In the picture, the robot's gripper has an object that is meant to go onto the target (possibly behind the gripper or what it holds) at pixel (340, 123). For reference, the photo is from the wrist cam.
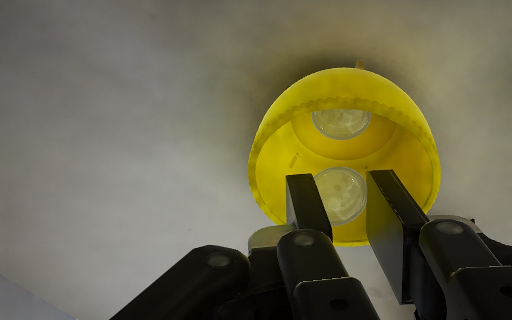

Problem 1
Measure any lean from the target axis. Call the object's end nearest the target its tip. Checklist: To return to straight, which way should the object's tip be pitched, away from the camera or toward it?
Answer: The tip should be pitched 4.3° toward the camera.
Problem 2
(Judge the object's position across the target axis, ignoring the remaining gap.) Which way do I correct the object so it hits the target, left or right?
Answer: right
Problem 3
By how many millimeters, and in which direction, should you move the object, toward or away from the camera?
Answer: 2.5 mm toward the camera
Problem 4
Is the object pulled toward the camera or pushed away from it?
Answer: pushed
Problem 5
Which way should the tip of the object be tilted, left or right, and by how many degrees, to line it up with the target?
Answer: Right, 12.1 degrees
